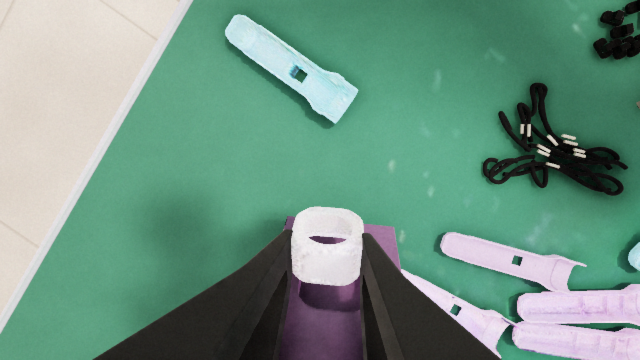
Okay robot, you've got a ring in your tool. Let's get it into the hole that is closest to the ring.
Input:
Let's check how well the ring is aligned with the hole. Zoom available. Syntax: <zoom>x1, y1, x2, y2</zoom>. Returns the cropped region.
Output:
<zoom>250, 180, 430, 360</zoom>
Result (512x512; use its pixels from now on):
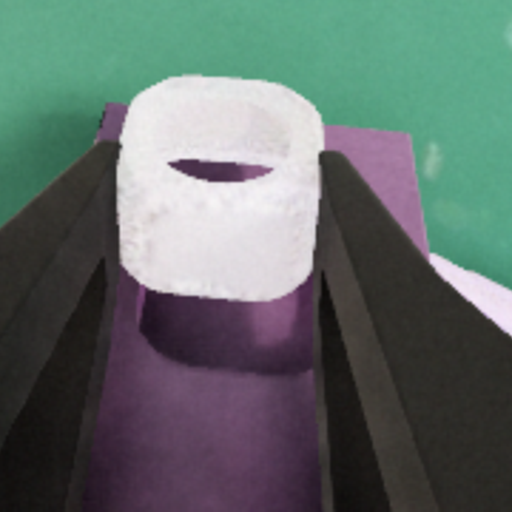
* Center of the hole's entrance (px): (239, 284)
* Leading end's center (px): (218, 220)
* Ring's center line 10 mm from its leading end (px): (220, 166)
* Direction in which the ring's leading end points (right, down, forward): [-0.02, 0.85, 0.52]
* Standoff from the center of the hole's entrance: 14.2 mm
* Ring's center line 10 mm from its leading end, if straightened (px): (223, 166)
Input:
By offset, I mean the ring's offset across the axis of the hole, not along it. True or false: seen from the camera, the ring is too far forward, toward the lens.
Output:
True
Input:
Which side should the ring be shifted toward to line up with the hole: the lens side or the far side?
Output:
the far side
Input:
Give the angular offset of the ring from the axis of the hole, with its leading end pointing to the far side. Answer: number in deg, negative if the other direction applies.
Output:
0
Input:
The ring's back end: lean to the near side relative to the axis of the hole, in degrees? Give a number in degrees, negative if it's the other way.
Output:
0
